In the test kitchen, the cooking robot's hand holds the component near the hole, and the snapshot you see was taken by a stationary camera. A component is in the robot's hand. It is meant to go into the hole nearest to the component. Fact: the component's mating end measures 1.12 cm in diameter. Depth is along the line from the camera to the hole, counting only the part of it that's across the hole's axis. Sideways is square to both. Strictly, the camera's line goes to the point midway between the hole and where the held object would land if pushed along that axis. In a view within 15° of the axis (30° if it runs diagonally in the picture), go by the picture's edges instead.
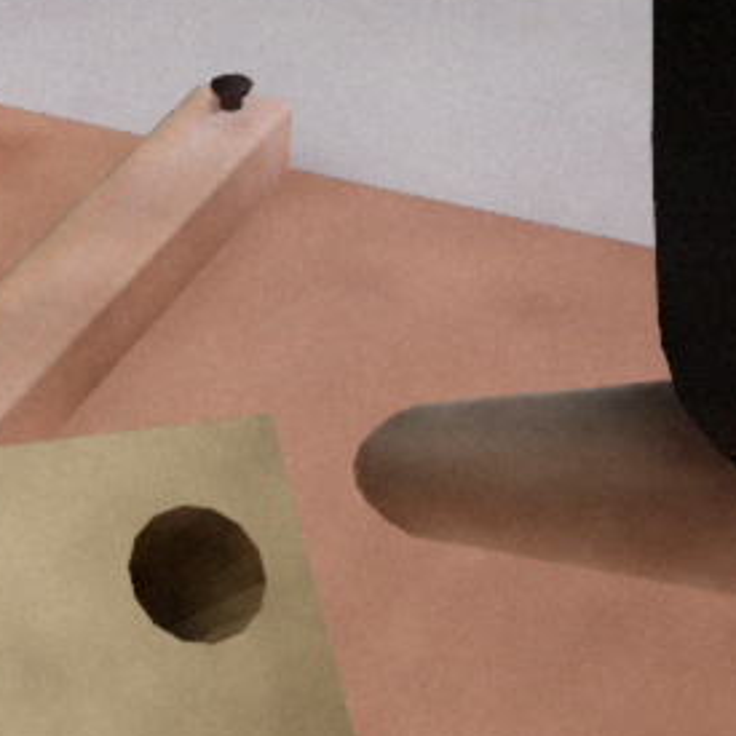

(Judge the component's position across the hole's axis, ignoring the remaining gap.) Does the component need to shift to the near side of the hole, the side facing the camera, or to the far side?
near
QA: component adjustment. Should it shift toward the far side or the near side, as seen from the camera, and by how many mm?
Near side, 2.6 mm
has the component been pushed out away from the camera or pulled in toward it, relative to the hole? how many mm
pushed out away from the camera, 2.6 mm
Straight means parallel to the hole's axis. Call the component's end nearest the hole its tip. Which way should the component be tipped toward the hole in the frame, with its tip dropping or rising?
dropping
